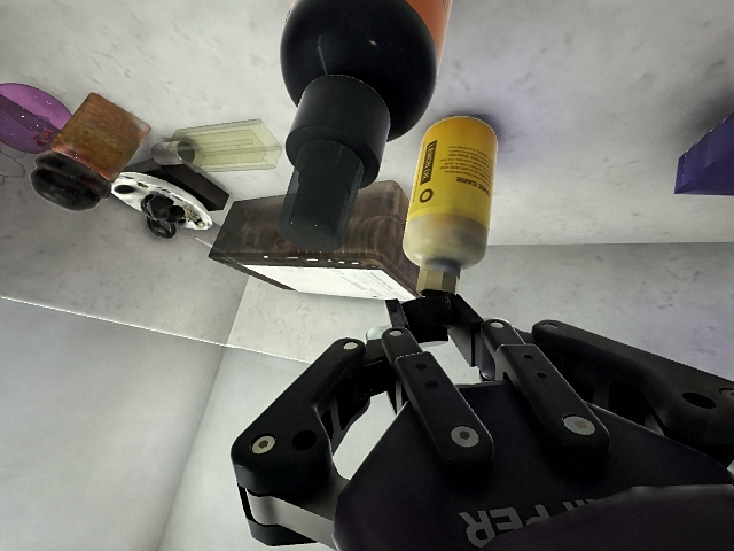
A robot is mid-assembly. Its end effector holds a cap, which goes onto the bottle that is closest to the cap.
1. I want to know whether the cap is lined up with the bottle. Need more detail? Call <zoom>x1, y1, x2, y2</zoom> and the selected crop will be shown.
<zoom>370, 250, 490, 370</zoom>
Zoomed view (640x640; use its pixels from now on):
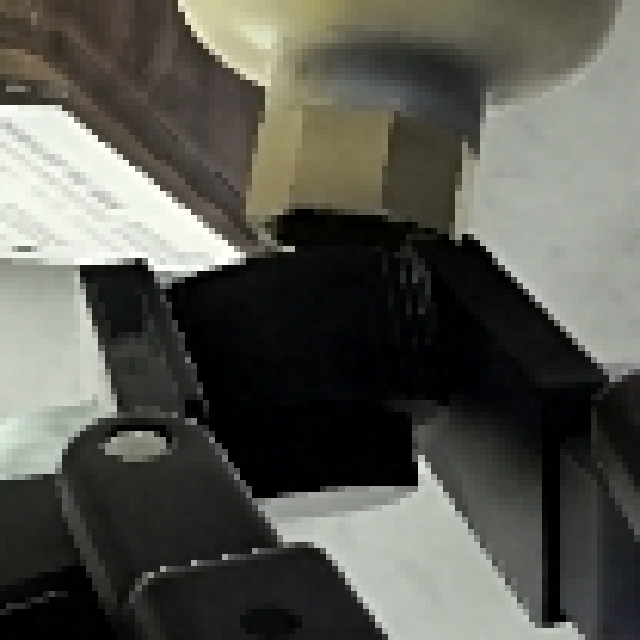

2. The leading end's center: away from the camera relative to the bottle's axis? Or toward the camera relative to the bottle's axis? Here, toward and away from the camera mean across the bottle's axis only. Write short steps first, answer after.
Leading end at [281, 290], bottle at [353, 239]
Gap along the axis ≈ 8.0 mm
Pushed straight on, it lands at [293, 212]
Its miss has a component of 18.1 px toward the camera
Scale that way ≈ 2.89 px/mm
Offset = 18.1 / 2.89 = 6.3 mm
=> toward

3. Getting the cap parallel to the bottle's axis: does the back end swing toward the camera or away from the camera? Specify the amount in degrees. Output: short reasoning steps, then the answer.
If it were straight, the cap would be seen about 76° from end-on
It's seen about 75° from end-on
Its back end leans 76 - 75 = 1° toward the camera, so its leading end points away from the camera
=> away, 1°

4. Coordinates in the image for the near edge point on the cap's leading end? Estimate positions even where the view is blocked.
[284, 250]

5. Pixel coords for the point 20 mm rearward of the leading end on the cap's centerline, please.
[317, 498]

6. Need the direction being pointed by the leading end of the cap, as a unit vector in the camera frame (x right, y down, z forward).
[-0.10, -0.93, 0.36]

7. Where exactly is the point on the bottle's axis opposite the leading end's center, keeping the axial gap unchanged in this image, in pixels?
[342, 316]

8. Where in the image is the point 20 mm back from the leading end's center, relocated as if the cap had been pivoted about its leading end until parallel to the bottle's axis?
[250, 496]
